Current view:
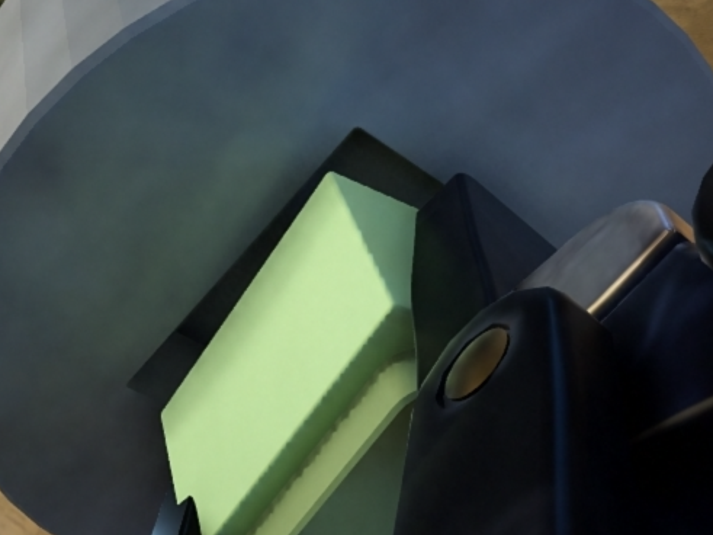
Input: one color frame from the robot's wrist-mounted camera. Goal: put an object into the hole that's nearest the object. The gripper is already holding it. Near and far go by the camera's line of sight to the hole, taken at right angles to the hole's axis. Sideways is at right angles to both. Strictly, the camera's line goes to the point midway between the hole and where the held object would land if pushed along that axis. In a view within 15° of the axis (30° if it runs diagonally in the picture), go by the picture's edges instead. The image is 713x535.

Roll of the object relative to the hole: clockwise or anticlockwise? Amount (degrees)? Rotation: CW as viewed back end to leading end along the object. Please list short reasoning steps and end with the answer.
Across its leading end, its midline runs from (287, 450) to (461, 227)
Matched to the hole, that would run from (271, 444) to (477, 235)
So it's rolled about 8° anticlockwise
Answer: 8° anticlockwise

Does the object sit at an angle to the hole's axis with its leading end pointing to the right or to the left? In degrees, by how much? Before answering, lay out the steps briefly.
Leading end at (369, 345)
10 mm back along its center line: (399, 414)
If it were straight, that would be at (399, 414)
The difference has a component of 0.0 px to the right
At about 10.62 px/mm, that's 0.0 / 10.62 = 0.0 mm
Its back end leans asin(0.0 / 10) = 0° that way
Answer: 0°

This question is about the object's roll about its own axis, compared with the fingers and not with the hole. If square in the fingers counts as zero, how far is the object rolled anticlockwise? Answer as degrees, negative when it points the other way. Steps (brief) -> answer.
Across its leading end, its midline runs from (287, 450) to (461, 227)
Square in the fingers, that would run from (270, 444) to (478, 236)
So it's rolled about 8° anticlockwise
Answer: 8

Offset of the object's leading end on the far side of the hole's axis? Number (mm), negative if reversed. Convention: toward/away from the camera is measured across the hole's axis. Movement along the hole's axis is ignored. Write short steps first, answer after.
Leading end at (369, 345), hole at (365, 334)
Gap along the axis ≈ 5.0 mm
Pushed straight in, it lands at (355, 314)
Its miss has a component of 22.0 px nearer to the camera
Scale that way ≈ 6.84 px/mm
Offset = 22.0 / 6.84 = 3.2 mm
Answer: -3.2

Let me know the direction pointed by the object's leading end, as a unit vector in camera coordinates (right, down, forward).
[-0.21, -0.58, 0.79]

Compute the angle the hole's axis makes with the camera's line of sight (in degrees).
44
